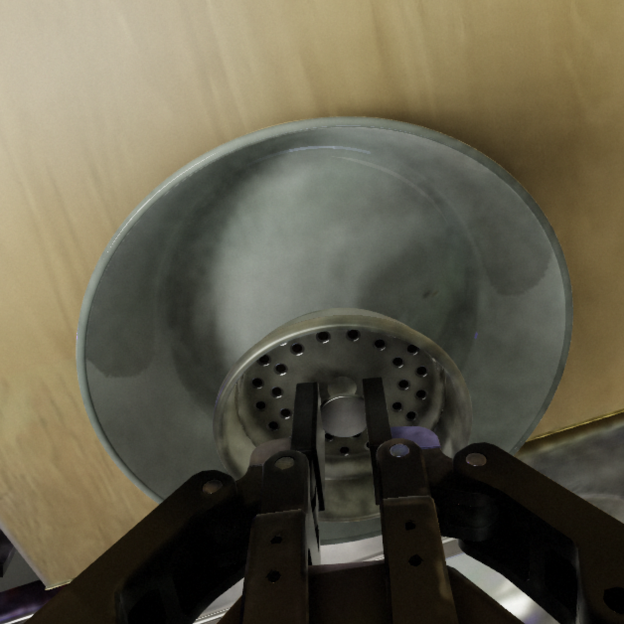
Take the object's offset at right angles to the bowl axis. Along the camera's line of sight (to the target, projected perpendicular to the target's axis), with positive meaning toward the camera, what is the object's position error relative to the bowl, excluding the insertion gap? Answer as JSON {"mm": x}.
{"mm": -0.8}
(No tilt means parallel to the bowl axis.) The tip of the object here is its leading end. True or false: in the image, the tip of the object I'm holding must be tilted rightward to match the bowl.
False
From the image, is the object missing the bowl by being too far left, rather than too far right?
Yes
